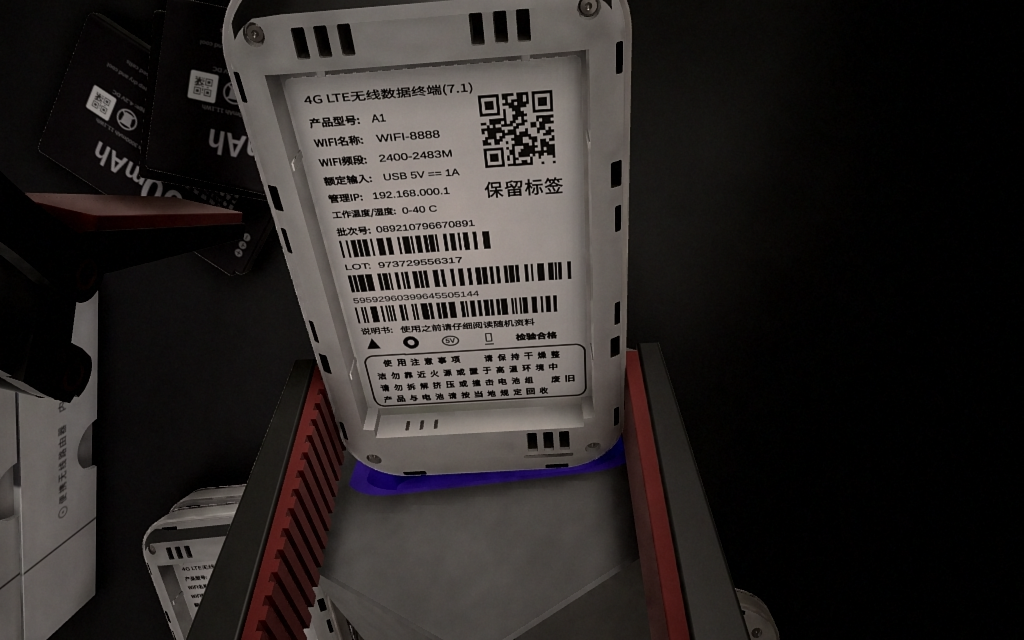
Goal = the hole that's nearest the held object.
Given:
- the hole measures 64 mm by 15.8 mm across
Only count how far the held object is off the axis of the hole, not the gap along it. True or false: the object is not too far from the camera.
True
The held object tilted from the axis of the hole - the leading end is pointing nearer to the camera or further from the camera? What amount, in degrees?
Nearer, 1 degree
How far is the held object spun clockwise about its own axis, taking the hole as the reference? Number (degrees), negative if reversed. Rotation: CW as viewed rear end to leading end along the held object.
-3
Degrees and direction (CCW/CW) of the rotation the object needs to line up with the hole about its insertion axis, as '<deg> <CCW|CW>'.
3 CW
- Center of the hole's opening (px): (491, 452)
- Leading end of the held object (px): (488, 459)
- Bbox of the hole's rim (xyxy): [367, 415, 623, 489]
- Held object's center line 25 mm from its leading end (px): (476, 378)
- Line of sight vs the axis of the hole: 41 degrees
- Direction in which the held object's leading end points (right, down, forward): [0.08, 0.80, 0.59]
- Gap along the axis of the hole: 4.0 mm
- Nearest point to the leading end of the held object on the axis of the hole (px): (487, 442)
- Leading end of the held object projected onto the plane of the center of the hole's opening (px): (492, 469)
